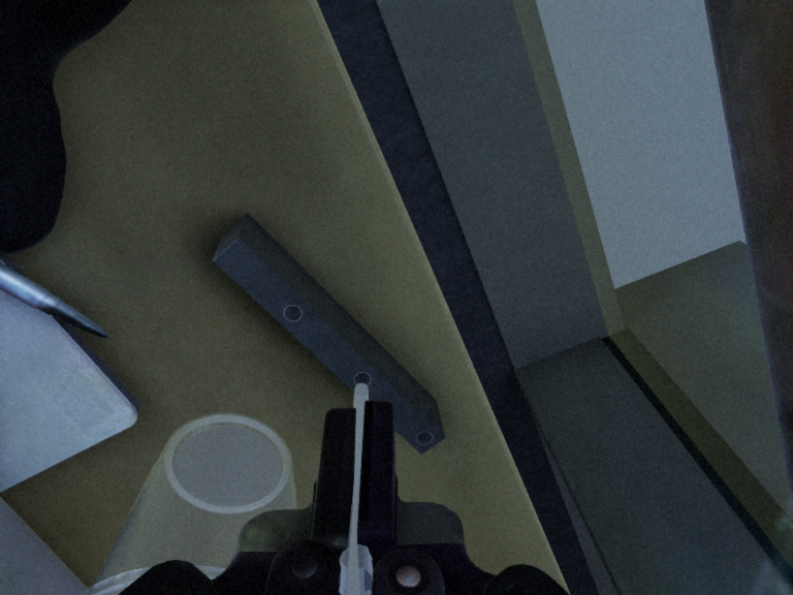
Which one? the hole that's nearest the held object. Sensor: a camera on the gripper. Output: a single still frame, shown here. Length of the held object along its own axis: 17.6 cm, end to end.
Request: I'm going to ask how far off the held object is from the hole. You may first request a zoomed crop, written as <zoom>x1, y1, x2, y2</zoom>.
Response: <zoom>310, 360, 420, 470</zoom>
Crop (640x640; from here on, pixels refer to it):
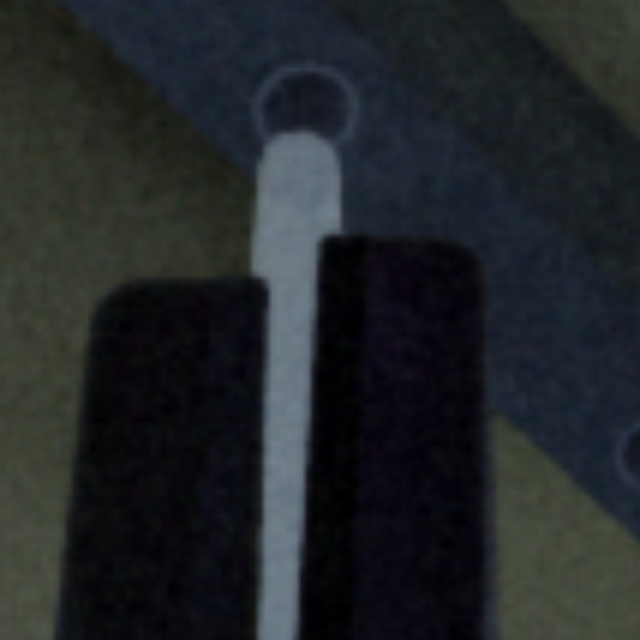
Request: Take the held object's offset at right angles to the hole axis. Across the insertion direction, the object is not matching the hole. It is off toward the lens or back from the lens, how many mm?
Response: Back from the lens, 3.7 mm.
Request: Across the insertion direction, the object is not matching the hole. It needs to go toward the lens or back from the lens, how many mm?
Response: Toward the lens, 3.7 mm.
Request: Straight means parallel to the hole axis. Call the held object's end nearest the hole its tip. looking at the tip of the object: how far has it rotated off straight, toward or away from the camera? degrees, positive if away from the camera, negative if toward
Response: +23°
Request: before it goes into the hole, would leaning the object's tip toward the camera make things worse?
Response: no
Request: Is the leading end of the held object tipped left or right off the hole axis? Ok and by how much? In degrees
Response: Right, 1°
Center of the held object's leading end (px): (299, 170)
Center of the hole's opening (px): (306, 110)
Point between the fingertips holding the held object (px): (299, 414)
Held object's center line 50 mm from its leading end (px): (295, 321)
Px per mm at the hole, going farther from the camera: 11.5
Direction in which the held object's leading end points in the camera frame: [-0.05, -0.04, 1.00]
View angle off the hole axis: 33°
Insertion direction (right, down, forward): [-0.09, -0.43, 0.90]
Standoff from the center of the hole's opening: 2.3 mm
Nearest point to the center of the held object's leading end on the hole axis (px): (307, 127)
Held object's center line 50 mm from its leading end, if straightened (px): (334, 617)
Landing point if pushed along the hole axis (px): (298, 153)
